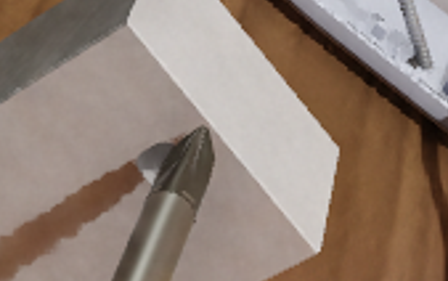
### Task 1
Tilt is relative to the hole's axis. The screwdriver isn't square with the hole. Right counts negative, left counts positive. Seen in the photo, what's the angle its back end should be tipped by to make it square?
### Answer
-3°
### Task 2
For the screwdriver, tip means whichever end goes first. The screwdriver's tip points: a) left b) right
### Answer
b
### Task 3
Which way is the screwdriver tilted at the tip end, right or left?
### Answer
Right
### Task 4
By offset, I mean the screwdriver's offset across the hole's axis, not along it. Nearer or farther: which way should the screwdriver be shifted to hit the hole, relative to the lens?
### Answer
Farther
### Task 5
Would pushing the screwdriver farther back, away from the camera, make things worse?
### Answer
No
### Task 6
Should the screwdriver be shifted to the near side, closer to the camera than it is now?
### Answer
No
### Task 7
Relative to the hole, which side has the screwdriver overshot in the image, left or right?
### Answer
Right
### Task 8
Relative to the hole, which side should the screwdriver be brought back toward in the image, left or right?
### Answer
Left
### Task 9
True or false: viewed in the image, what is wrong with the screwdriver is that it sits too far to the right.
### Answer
True
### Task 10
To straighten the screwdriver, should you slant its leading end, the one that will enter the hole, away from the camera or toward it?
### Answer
away
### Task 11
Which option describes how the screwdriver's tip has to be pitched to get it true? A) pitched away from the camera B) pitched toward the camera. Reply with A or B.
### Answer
A
